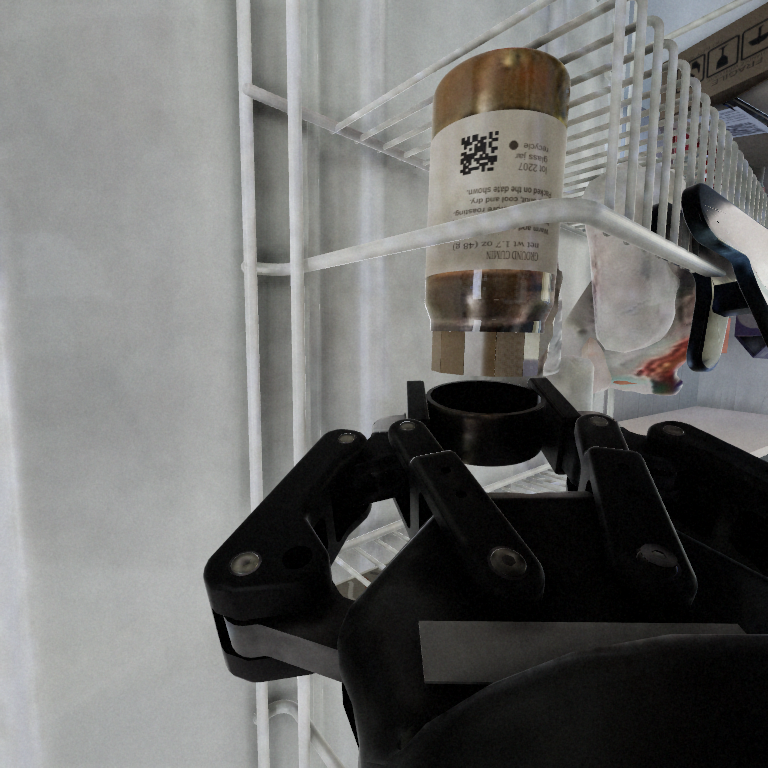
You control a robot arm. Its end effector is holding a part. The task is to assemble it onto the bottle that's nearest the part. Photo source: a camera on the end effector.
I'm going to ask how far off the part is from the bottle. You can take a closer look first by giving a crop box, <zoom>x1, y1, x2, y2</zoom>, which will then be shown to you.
<zoom>400, 340, 580, 520</zoom>
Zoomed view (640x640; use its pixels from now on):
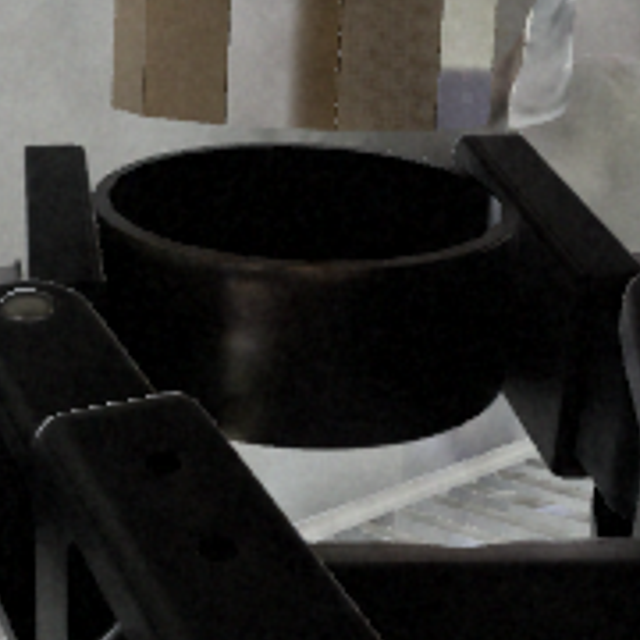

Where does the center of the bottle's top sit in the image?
(296, 113)

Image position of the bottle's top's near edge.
(295, 129)

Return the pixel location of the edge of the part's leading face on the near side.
(295, 268)

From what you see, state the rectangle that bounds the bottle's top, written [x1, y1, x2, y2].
[115, 99, 488, 130]

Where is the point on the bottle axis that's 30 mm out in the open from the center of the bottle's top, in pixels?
(284, 390)

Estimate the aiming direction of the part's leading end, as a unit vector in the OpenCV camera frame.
[-0.03, -0.96, -0.27]

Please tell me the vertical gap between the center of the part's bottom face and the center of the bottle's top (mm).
9 mm

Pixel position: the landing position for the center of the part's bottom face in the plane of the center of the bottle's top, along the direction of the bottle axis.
(302, 113)

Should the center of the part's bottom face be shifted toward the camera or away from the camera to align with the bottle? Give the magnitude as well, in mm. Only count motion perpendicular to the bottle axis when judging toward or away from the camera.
Hard to tell from this view: somewhere between 5 mm toward and 15 mm away. A closer look or another angle would help.

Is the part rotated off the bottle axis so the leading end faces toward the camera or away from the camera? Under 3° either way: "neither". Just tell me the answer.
toward

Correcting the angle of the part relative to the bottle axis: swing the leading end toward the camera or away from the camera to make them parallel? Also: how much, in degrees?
away, 9.6°

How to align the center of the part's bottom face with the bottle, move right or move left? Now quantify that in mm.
left, 1 mm
